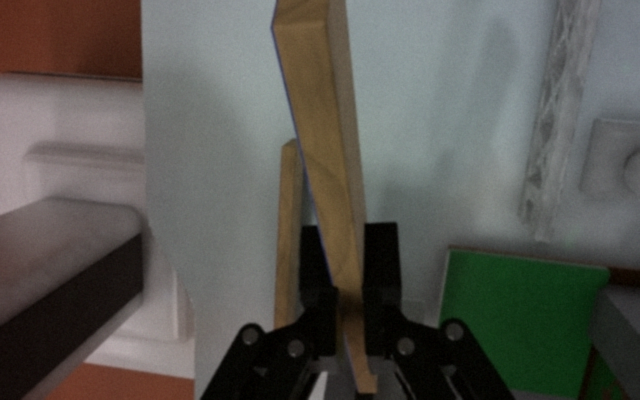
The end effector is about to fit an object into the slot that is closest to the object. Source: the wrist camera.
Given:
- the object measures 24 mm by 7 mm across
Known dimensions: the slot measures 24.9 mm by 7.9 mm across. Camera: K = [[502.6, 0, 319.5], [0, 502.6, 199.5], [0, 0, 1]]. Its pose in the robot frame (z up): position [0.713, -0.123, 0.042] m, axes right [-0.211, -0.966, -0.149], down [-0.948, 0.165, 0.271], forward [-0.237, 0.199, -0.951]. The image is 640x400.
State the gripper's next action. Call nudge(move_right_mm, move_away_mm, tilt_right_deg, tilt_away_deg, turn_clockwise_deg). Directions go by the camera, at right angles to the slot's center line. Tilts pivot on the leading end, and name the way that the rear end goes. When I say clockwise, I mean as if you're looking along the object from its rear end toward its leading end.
nudge(0.1, 0.1, 5, 5, 5)
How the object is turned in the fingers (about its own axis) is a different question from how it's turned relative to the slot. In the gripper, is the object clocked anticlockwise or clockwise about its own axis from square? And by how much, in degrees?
clockwise, 2.8°
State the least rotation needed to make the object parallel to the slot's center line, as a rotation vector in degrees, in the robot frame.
[4, 4, -4]
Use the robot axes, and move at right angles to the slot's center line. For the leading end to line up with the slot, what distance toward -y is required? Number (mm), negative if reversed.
+0.1
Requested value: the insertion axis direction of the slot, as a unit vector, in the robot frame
[-0.81, 0.24, -0.54]
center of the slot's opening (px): [366, 370]
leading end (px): [368, 359]
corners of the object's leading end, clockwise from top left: [359, 328], [377, 328], [377, 393], [357, 392]
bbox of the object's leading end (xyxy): [357, 328, 377, 393]
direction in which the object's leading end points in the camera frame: [0.13, 0.59, 0.80]
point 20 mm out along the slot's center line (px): [369, 347]
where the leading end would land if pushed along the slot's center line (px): [366, 370]
